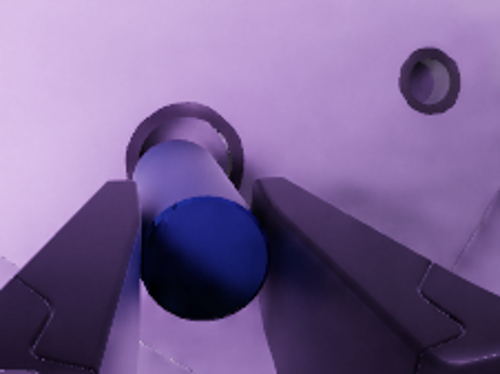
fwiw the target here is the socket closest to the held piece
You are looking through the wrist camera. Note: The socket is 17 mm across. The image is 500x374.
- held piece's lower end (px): [176, 183]
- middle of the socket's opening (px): [185, 164]
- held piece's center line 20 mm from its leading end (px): [186, 207]
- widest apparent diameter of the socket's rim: 94 px
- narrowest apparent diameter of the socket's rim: 92 px
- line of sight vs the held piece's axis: 11.8°
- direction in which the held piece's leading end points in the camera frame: [-0.05, -0.05, 1.00]
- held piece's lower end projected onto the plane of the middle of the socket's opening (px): [176, 182]
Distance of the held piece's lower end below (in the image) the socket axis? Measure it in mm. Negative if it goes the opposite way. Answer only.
3.3
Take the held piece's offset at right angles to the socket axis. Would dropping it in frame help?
No
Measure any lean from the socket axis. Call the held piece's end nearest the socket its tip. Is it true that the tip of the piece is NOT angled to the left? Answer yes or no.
no
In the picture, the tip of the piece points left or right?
left
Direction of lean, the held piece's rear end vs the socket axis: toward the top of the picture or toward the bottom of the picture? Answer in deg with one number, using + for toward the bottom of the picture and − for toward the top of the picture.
5.4
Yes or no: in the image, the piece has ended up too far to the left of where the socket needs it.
Yes
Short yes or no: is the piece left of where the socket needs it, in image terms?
Yes
